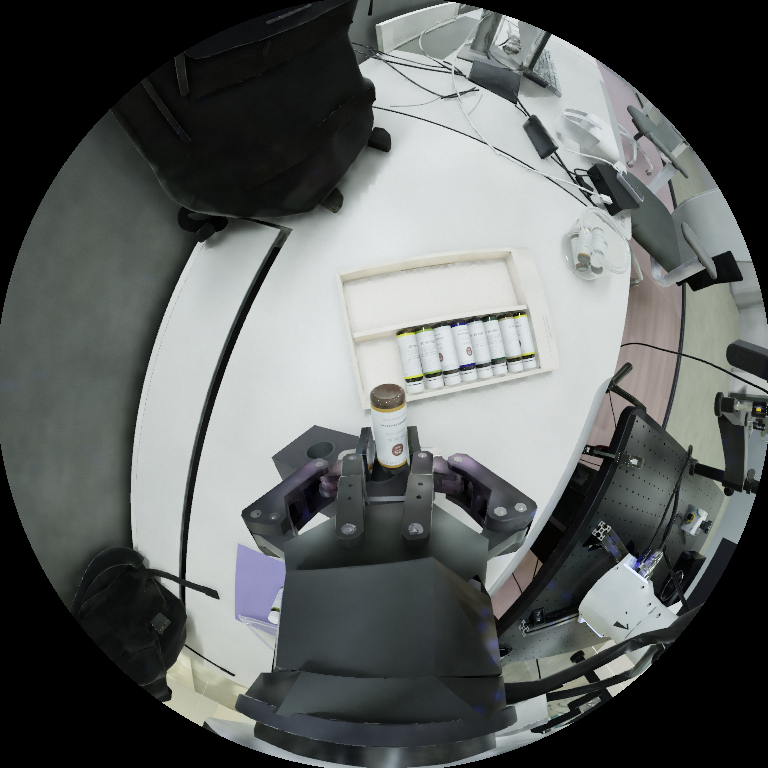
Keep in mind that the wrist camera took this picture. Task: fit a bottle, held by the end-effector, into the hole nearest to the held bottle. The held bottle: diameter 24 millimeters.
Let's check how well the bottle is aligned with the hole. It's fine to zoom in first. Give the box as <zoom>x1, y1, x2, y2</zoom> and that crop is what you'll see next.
<zoom>330, 380, 460, 510</zoom>
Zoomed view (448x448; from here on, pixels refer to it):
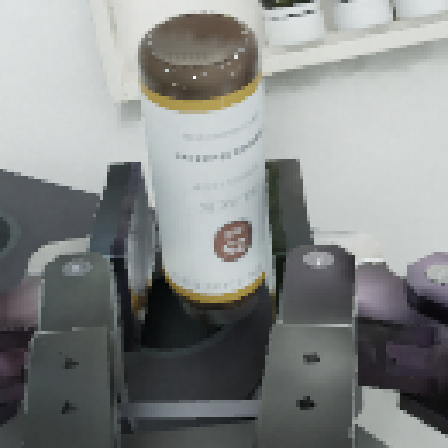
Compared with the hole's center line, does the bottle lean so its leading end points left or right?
Left
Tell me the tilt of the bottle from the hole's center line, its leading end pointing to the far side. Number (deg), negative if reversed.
8
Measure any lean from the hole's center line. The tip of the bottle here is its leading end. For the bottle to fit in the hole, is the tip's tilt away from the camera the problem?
Yes
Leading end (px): [219, 296]
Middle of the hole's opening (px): [175, 310]
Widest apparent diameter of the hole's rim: 115 px
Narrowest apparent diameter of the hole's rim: 74 px
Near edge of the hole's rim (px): [182, 348]
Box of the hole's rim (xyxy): [119, 273, 232, 349]
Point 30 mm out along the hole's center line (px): [152, 209]
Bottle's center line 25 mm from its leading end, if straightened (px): [202, 211]
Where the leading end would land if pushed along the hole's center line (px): [220, 302]
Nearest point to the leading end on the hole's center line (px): [173, 303]
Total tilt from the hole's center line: 9°
